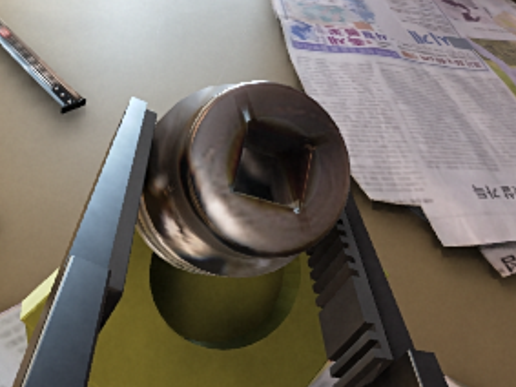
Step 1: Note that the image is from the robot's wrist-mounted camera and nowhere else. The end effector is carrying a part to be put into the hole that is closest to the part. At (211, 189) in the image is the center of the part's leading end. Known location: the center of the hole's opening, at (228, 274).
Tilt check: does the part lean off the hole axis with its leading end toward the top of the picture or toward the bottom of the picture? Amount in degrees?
down, 2°

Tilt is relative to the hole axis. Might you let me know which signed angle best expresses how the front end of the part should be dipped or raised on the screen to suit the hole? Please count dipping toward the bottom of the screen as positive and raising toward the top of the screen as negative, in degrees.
-2°

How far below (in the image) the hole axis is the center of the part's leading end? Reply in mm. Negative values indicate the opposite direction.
-23

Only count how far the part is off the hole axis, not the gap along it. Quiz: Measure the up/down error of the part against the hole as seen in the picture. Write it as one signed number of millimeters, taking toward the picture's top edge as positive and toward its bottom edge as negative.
+23 mm

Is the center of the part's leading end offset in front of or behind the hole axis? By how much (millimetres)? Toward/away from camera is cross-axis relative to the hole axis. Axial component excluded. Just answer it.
in front, 12 mm

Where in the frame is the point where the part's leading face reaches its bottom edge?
(211, 274)

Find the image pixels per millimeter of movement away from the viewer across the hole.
3.4

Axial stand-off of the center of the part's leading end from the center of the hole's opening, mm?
19 mm

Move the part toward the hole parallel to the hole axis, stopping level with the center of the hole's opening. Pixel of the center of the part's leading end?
(190, 194)

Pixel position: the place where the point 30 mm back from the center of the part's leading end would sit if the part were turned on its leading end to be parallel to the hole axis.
(257, 178)
